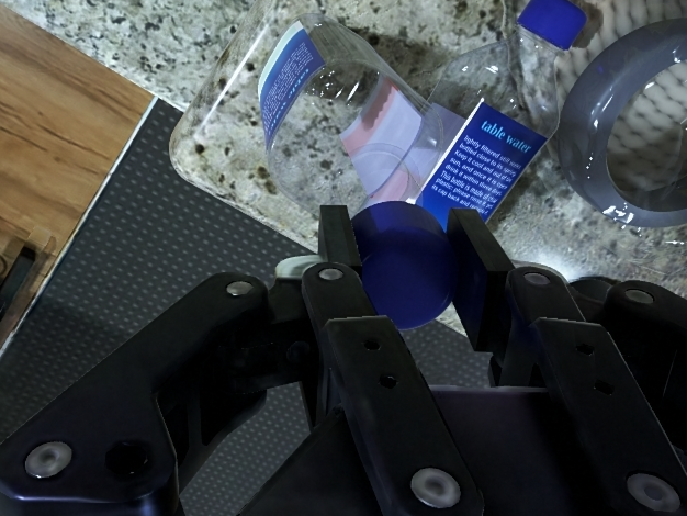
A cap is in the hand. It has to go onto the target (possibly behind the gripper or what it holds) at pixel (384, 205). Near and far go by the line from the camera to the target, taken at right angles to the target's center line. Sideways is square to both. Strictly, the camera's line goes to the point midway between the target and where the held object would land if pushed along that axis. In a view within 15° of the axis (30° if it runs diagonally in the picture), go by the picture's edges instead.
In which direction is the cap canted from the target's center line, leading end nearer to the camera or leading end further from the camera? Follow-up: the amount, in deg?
5° further
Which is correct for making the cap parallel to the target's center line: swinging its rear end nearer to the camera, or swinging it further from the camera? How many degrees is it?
5° further
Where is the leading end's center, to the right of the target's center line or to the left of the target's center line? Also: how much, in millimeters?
4.1 mm left
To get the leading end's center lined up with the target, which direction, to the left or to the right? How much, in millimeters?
4.1 mm right
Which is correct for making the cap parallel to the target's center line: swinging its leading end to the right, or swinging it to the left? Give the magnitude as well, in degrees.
3° left
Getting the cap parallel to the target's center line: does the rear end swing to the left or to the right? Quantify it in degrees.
3° right
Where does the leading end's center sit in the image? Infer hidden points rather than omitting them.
(391, 250)
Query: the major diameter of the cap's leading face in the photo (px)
110
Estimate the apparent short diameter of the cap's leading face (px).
95
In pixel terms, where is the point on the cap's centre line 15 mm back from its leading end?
(400, 277)
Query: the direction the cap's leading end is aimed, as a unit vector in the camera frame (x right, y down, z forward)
[-0.03, -0.40, 0.91]
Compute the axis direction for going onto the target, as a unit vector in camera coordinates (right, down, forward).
[-0.12, -0.45, 0.89]
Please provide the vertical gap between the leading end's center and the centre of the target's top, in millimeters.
25.0
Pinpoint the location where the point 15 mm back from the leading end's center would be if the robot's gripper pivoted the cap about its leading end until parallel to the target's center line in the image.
(405, 279)
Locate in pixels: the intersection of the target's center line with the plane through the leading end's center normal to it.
(404, 244)
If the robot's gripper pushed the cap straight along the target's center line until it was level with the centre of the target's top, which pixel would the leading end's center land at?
(372, 210)
